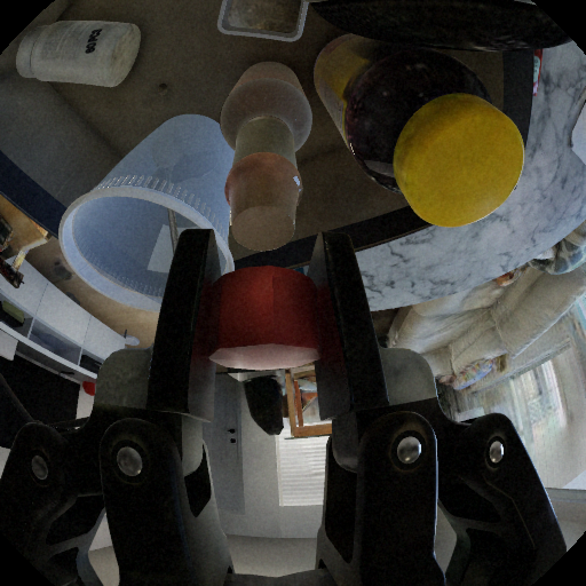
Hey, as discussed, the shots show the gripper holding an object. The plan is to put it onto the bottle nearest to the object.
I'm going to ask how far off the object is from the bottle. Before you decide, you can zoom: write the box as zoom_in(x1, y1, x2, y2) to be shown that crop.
zoom_in(100, 100, 370, 370)
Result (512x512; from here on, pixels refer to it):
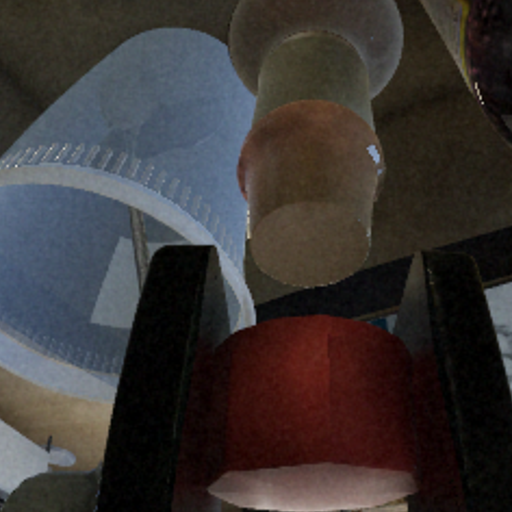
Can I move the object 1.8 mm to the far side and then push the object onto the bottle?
No. Swing the object's tail end 5° to the near side, pivoting on its leading end. Then make that move, and guide it straight on.
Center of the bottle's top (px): (309, 248)
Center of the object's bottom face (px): (311, 371)
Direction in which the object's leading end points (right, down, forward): [-0.06, -0.89, 0.45]
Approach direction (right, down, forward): [-0.06, -0.85, 0.53]
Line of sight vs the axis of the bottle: 44°
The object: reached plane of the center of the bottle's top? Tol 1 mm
No
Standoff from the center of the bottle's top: 22.7 mm
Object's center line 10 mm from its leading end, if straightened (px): (311, 449)
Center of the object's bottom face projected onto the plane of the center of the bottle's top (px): (311, 239)
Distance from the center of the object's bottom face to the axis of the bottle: 1.8 mm
